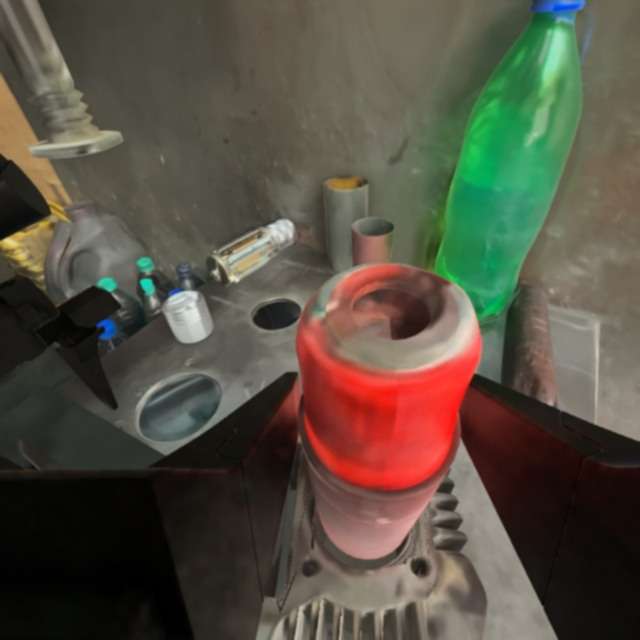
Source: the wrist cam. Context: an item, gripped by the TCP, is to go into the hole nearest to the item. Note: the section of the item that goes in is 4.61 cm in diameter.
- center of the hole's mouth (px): (361, 512)
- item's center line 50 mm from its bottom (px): (369, 467)
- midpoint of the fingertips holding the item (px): (367, 385)
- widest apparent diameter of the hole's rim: 104 px
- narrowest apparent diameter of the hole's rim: 93 px
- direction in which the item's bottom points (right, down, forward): [0.06, 0.68, 0.73]
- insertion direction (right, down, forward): [0.06, 0.75, 0.66]
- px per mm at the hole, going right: 2.0
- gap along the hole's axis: 6.2 mm
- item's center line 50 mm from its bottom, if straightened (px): (367, 454)
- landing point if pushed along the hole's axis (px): (363, 508)
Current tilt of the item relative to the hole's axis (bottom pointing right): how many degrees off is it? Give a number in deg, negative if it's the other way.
-1
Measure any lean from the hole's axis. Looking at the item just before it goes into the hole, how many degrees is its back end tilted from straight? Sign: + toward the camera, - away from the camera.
+6°
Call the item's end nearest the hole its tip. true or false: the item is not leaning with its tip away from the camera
false
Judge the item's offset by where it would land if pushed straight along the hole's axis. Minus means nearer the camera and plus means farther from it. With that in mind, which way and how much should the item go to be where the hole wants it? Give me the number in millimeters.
-2.1 mm
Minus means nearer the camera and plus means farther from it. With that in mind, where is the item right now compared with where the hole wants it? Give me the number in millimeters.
+2.1 mm
